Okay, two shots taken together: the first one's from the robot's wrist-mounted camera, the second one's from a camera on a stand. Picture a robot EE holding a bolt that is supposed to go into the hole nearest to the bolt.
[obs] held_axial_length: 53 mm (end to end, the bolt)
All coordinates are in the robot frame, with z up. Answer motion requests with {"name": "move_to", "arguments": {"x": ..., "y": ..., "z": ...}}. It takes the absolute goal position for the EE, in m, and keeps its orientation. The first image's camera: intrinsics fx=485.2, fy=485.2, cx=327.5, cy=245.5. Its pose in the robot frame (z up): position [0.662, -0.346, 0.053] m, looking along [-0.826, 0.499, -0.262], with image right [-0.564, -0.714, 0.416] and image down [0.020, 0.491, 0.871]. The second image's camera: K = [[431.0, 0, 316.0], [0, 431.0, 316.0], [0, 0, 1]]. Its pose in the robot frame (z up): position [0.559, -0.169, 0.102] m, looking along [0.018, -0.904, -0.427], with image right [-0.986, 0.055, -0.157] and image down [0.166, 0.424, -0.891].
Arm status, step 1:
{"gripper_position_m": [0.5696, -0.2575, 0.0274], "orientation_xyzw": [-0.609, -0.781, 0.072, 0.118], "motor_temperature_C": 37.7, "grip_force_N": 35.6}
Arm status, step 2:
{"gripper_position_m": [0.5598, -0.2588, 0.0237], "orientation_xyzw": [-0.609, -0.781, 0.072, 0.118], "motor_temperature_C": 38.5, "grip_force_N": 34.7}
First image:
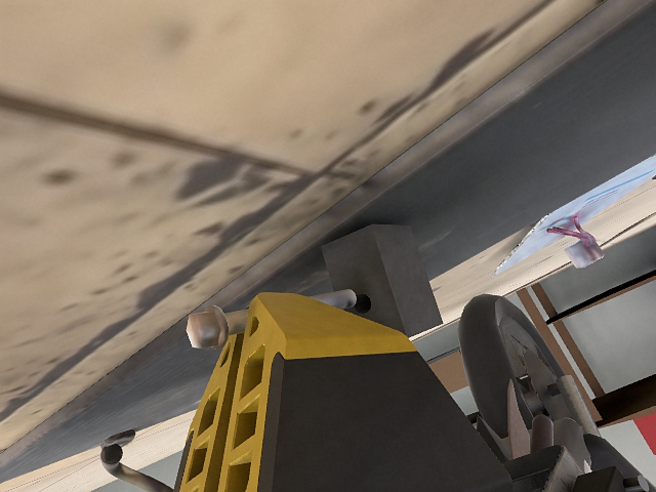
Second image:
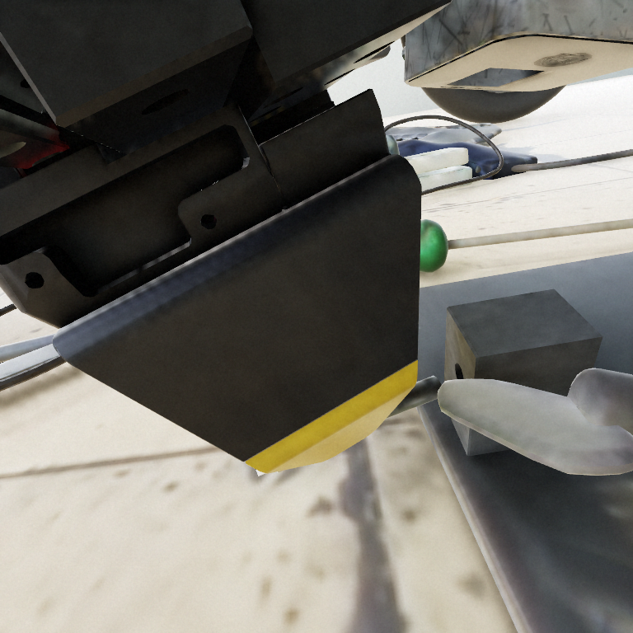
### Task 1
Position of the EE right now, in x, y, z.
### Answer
[0.5598, -0.2588, 0.0237]

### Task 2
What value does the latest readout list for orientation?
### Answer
[-0.609, -0.781, 0.072, 0.118]

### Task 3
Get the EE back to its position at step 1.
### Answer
{"name": "move_to", "arguments": {"x": 0.5696, "y": -0.2575, "z": 0.0274}}
